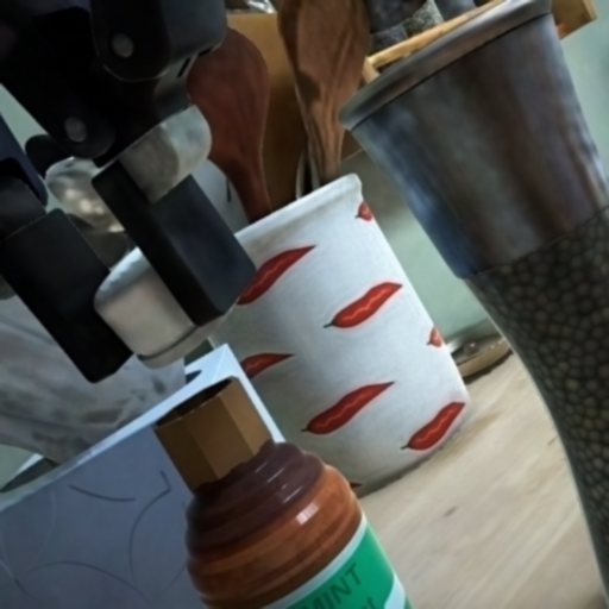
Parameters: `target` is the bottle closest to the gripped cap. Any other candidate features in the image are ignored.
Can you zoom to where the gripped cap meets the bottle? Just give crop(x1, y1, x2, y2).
crop(130, 190, 390, 450)
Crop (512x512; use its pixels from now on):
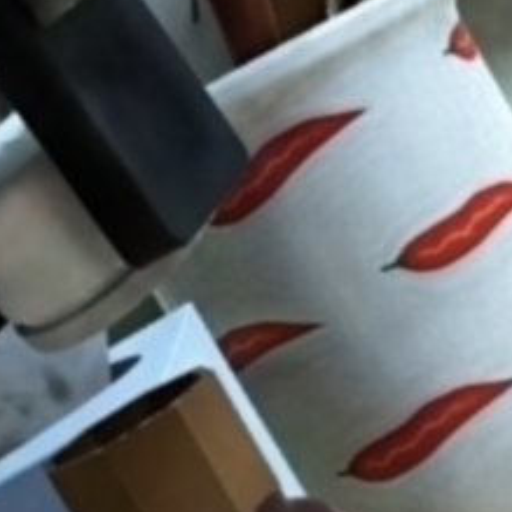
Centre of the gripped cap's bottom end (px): (126, 259)
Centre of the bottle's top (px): (126, 418)
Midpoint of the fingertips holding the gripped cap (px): (93, 278)
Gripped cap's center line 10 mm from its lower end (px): (69, 199)
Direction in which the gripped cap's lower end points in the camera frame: [0.61, 0.70, 0.39]
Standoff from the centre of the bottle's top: 17 mm
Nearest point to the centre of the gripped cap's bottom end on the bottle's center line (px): (54, 299)
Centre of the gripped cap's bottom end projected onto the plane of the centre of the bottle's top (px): (198, 380)
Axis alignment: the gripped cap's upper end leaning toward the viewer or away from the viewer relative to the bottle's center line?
Toward
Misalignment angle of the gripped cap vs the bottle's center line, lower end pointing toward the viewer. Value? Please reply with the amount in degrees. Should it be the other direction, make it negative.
-15
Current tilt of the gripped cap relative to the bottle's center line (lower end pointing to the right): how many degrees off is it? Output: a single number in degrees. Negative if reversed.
13
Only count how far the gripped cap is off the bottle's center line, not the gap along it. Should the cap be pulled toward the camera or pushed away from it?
pushed
